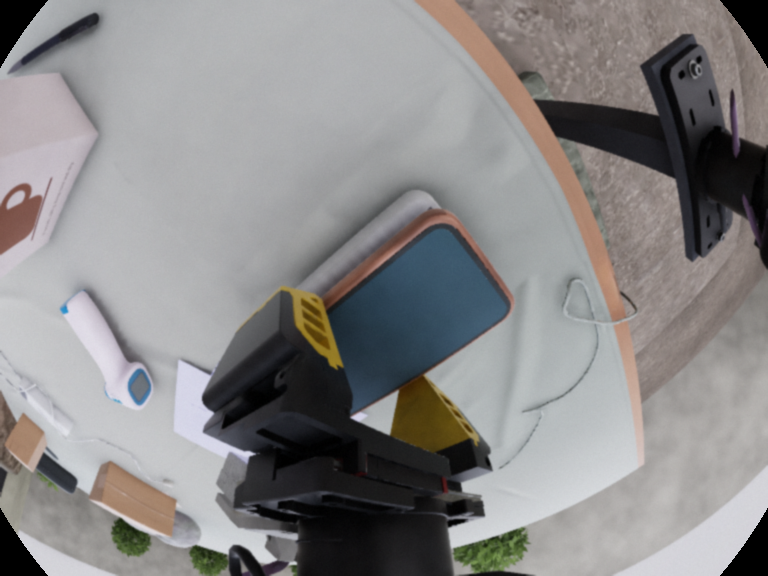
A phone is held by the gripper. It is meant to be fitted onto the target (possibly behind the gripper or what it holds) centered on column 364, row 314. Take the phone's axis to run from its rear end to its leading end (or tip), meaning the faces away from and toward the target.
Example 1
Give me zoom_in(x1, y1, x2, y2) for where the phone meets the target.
zoom_in(170, 30, 640, 500)
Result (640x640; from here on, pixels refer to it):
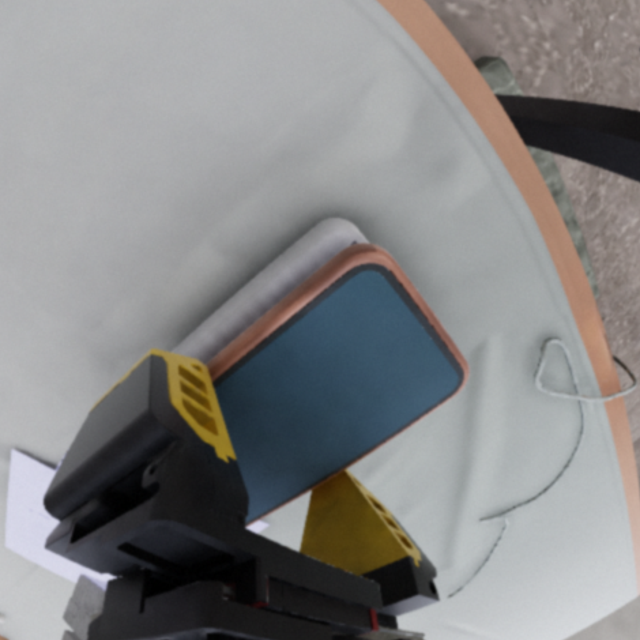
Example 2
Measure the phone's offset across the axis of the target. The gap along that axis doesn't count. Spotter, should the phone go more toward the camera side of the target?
Yes
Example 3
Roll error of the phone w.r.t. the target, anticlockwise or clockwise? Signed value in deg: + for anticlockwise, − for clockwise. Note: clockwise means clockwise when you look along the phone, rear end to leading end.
0
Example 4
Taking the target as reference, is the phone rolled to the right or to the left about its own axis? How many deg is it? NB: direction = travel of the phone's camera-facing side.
0°
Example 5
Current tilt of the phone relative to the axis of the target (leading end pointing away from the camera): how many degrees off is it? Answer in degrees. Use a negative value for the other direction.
-1
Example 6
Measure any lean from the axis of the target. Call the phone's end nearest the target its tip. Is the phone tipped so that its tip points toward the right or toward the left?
Its tip points toward the left.
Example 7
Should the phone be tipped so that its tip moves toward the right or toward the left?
Its tip should move toward the right.
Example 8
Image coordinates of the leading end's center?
[266, 425]
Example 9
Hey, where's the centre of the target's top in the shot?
[264, 387]
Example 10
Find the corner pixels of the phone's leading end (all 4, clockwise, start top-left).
[87, 468], [366, 227], [468, 366], [210, 532]
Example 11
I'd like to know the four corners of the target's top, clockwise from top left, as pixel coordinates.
[117, 426], [347, 229], [434, 339], [211, 488]
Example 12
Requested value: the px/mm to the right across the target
2.3
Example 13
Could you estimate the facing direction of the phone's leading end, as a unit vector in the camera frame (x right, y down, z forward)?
[-0.12, -0.56, 0.82]
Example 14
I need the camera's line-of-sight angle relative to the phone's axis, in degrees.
45
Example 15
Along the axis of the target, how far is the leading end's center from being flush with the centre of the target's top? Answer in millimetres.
14.8 mm
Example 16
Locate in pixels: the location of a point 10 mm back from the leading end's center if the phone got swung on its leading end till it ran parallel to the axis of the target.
[266, 442]
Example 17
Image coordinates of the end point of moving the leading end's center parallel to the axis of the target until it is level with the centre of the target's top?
[265, 402]
